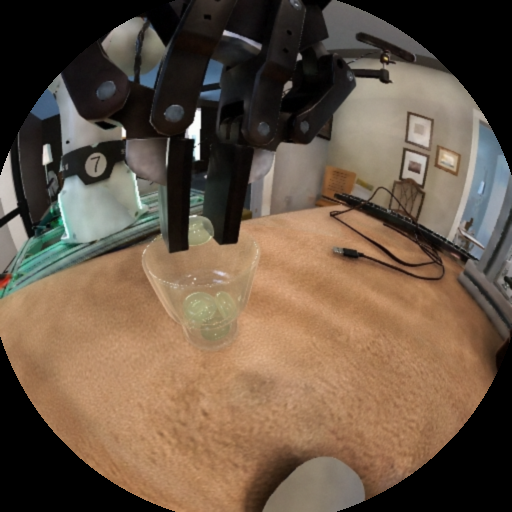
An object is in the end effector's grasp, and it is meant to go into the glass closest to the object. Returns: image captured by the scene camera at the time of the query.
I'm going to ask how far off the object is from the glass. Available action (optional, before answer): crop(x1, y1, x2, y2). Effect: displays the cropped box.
crop(70, 110, 280, 320)
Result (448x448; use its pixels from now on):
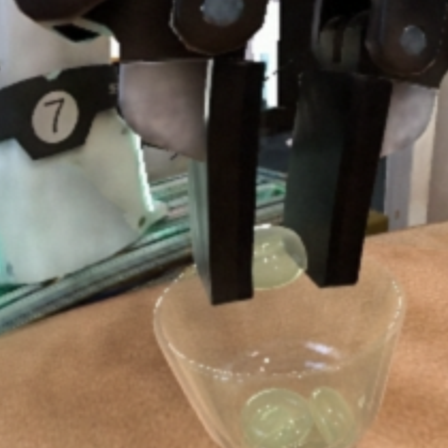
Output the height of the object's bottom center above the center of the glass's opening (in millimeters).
4.1 mm
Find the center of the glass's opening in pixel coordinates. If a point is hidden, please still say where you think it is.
(277, 292)
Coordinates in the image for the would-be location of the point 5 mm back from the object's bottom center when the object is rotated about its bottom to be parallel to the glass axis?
(263, 248)
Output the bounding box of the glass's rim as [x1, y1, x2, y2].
[161, 244, 398, 372]
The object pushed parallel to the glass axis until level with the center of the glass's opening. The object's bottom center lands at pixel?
(267, 290)
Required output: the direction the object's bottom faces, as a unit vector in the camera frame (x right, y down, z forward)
[-0.12, 0.84, 0.53]
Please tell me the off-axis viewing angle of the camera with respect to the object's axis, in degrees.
63°
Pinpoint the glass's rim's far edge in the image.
(272, 244)
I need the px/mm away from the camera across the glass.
2.5
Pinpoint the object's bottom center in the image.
(265, 272)
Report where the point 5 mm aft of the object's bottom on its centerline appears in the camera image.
(264, 248)
